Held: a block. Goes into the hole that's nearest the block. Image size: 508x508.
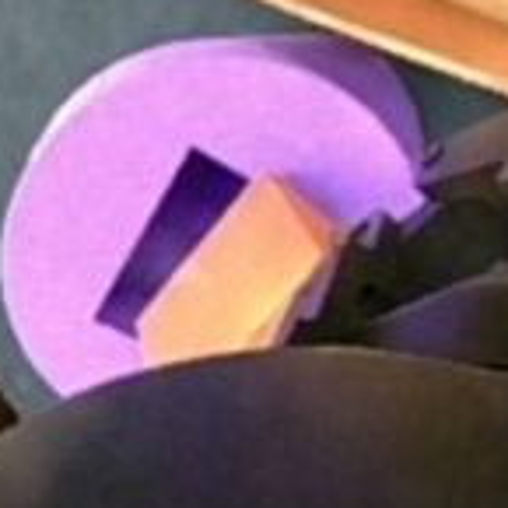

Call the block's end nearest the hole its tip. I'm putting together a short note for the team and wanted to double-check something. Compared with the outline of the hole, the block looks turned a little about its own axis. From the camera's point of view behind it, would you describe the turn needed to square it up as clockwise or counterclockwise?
Counterclockwise
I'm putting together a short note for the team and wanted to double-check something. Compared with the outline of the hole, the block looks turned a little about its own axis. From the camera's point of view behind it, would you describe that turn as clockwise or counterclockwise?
Clockwise
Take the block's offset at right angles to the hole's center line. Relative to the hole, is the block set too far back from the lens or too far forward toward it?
Too far back from the lens, 5.0 mm.
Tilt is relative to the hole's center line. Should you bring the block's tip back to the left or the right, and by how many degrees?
The right, 5°
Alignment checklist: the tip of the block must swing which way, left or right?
right
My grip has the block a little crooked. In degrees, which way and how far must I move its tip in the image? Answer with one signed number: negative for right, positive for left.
-5°
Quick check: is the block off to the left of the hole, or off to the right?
It's off to the right.
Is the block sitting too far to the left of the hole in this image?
No
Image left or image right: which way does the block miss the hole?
Image right
